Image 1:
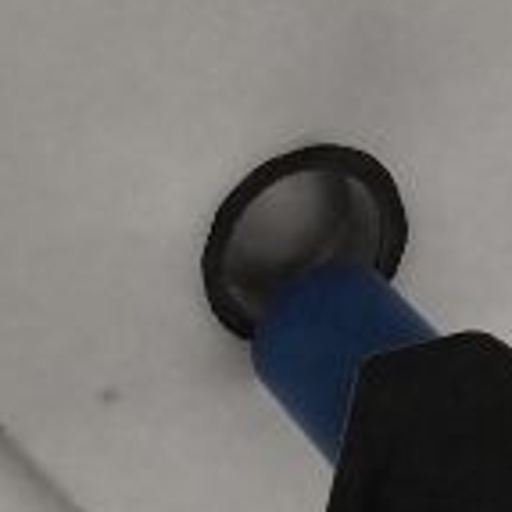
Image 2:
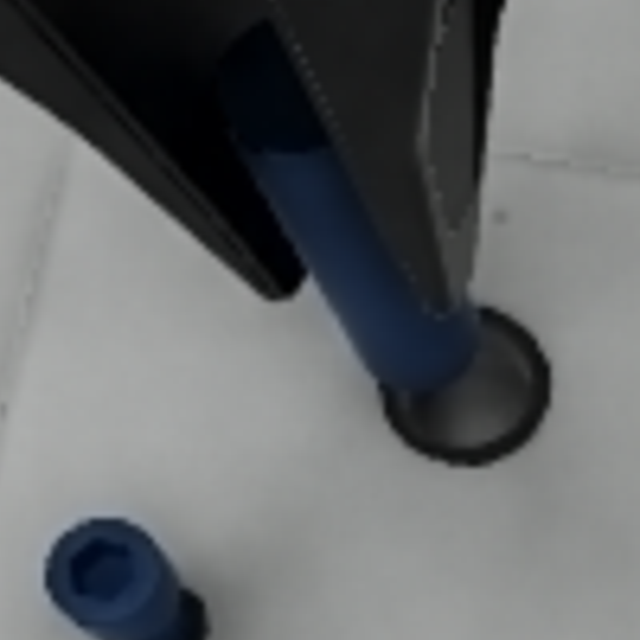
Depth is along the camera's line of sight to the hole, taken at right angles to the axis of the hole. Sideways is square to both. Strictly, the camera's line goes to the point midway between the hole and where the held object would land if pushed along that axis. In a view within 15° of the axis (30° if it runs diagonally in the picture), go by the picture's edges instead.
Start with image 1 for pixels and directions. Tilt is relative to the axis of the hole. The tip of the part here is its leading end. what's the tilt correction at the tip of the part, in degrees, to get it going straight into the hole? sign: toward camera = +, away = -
-4.2°
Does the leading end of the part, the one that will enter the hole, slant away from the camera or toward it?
toward
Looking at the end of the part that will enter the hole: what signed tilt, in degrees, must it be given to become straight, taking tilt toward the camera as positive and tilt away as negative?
-4.2°
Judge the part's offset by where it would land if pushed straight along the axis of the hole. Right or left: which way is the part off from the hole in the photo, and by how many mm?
Left, 4 mm
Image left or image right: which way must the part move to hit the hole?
Image right
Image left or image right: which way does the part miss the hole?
Image left
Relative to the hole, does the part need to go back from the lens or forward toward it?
Forward toward the lens, 6 mm.
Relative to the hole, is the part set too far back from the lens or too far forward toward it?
Too far back from the lens, 6 mm.
